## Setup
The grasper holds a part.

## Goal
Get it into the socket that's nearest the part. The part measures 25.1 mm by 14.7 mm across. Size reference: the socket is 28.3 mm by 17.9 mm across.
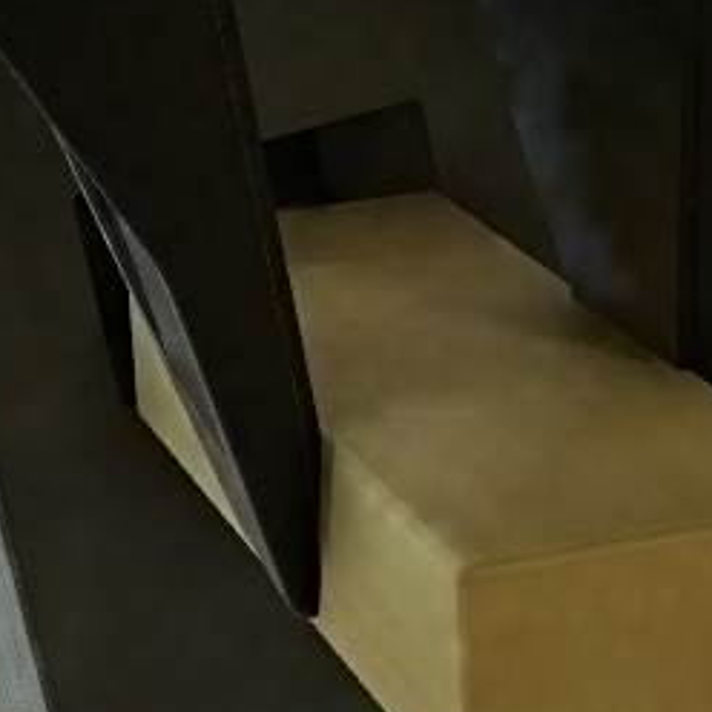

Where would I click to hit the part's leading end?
(287, 301)

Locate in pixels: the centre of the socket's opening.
(272, 254)

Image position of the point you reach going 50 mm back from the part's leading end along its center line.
(520, 514)

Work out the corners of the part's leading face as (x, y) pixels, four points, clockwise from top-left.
(122, 230), (437, 187), (446, 368), (136, 415)

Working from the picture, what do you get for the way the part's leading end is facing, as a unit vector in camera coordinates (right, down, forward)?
[-0.30, -0.25, 0.92]

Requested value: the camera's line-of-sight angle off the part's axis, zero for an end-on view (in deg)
23°

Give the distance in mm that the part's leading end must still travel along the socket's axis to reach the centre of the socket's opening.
2.7 mm

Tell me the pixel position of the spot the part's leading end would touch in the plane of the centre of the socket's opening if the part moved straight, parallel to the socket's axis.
(278, 291)

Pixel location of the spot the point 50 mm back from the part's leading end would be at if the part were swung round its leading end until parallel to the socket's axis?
(506, 520)

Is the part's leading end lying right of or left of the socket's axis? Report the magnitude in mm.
right, 0.5 mm

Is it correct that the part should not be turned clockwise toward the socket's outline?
Yes

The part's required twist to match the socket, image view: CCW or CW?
CCW

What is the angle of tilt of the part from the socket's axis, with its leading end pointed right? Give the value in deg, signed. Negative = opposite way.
-1

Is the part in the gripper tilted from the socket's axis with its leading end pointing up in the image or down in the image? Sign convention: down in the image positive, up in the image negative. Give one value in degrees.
0

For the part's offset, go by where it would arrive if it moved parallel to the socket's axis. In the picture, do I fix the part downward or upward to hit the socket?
Fix it upward in the picture.

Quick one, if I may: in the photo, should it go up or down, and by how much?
Up, 3.0 mm

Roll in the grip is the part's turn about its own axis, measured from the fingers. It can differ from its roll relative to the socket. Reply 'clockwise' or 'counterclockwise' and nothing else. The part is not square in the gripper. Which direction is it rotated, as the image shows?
clockwise
